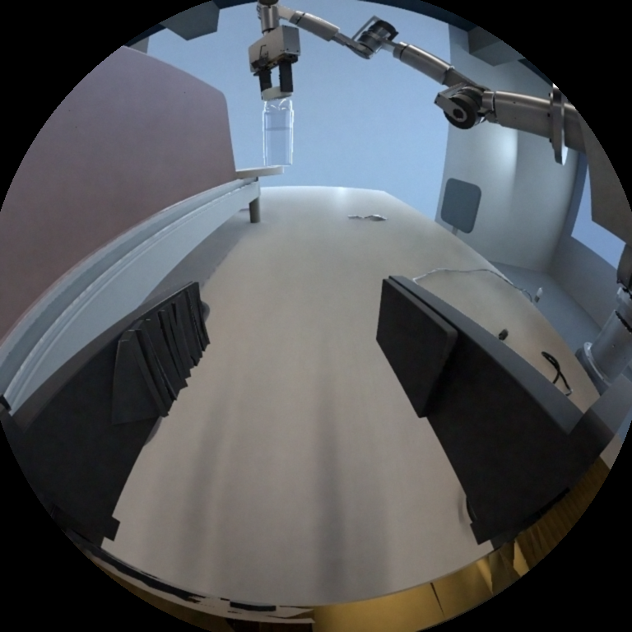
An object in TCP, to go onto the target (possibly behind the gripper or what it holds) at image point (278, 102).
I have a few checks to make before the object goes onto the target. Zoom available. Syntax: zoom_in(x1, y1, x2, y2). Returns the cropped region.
zoom_in(240, 50, 340, 150)
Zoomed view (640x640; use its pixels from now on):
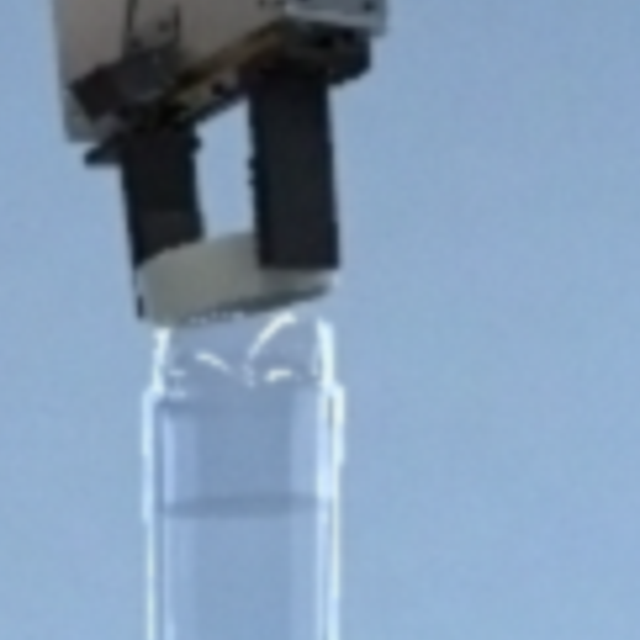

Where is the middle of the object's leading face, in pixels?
(244, 308)

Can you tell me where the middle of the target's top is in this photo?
(244, 334)

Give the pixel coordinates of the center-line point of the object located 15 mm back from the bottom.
(235, 274)

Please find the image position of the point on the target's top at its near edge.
(245, 313)

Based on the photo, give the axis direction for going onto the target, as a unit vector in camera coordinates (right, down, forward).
[-0.02, 0.78, 0.63]

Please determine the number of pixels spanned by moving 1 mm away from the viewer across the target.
0.6

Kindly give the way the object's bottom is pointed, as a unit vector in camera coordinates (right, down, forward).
[0.17, 0.64, 0.75]

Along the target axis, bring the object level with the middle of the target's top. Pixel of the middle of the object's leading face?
(243, 335)

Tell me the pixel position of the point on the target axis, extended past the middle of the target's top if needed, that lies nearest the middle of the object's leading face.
(245, 307)

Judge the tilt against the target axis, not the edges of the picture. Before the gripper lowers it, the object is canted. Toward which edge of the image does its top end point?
Left

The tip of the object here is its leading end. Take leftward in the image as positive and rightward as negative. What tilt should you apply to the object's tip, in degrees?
13°

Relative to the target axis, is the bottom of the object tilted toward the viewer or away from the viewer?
Away

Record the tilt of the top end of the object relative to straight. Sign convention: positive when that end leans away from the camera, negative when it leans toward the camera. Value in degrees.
-9°
